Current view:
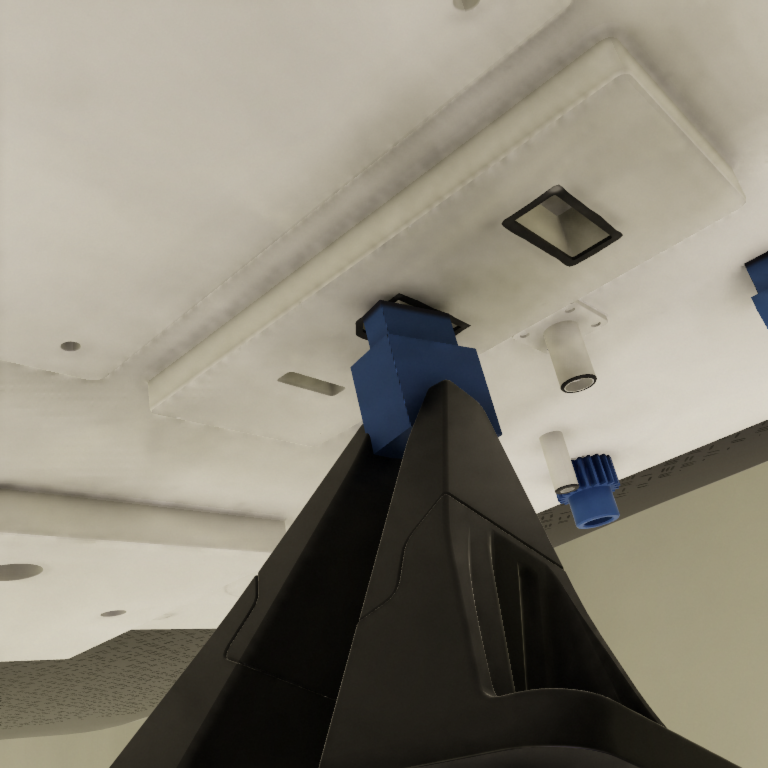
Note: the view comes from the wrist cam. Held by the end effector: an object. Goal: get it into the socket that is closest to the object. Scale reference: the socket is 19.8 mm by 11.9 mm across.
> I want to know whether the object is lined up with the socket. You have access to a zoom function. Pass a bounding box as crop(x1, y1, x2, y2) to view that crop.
crop(290, 180, 520, 410)
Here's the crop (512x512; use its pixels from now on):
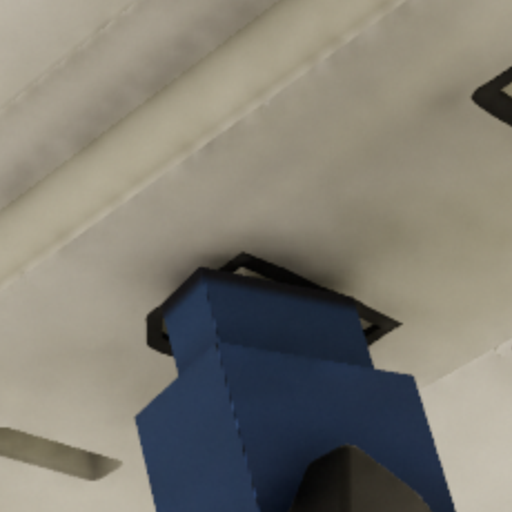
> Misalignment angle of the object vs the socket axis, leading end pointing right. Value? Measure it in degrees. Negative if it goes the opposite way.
-1.4
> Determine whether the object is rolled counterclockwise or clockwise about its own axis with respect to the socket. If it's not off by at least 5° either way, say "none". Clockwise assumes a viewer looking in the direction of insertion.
counterclockwise
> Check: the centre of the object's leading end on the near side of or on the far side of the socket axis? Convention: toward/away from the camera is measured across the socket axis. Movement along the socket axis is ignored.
near side
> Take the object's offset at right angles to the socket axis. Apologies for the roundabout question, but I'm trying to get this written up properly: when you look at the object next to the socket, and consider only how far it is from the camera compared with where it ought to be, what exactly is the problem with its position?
It's too close to the camera
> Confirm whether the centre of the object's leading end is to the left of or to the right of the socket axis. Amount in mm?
1 mm left
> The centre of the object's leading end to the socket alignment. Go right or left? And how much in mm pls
1 mm right
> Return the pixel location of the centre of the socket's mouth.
[265, 329]
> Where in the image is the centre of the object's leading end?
[252, 307]
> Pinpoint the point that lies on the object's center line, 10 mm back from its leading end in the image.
[279, 408]
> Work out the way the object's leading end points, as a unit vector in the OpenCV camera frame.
[-0.22, -0.87, 0.44]
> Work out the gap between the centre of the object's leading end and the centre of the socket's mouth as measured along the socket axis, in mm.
2
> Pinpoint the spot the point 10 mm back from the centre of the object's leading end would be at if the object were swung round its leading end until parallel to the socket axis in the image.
[276, 409]
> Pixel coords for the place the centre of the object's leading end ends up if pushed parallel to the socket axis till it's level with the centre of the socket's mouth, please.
[247, 287]
